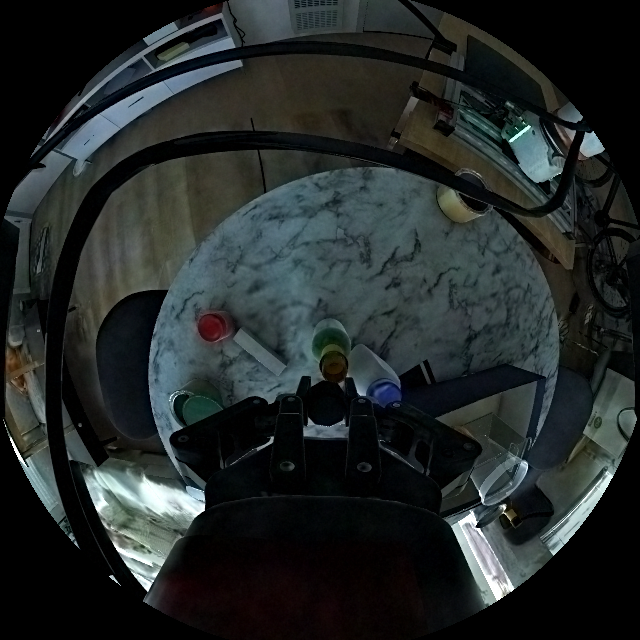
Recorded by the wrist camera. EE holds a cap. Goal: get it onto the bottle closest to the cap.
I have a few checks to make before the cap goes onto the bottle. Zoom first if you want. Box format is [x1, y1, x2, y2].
[280, 340, 380, 440]
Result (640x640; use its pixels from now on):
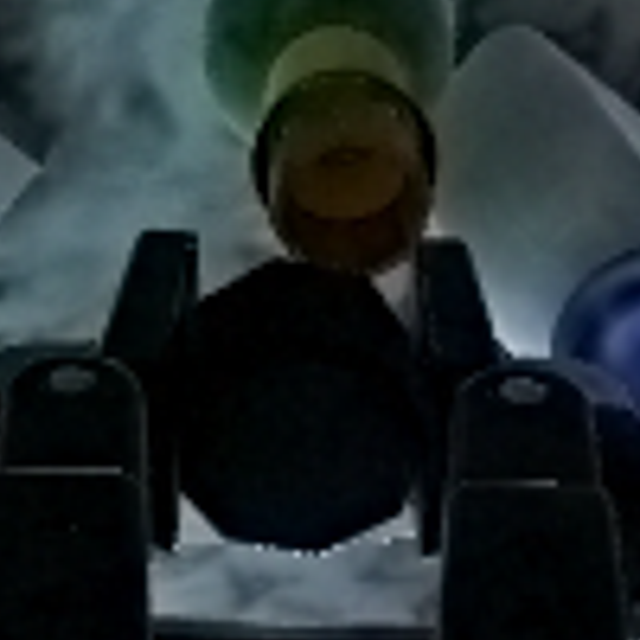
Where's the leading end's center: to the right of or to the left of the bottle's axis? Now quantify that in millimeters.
Left, 8 mm
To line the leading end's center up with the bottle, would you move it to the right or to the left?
Right
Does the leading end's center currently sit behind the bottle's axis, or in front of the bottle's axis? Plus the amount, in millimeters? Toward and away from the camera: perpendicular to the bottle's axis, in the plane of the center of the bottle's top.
Behind, 5 mm
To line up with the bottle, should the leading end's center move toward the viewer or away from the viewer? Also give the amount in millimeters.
Toward, 5 mm
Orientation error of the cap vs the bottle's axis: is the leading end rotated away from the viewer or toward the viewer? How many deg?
Toward, 1°
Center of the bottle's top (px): (351, 210)
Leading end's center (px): (296, 358)
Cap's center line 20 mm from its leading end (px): (296, 450)
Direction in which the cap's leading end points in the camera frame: [0.03, -0.16, 0.99]
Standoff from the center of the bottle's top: 32 mm
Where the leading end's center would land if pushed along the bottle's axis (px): (293, 250)
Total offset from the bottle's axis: 10 mm
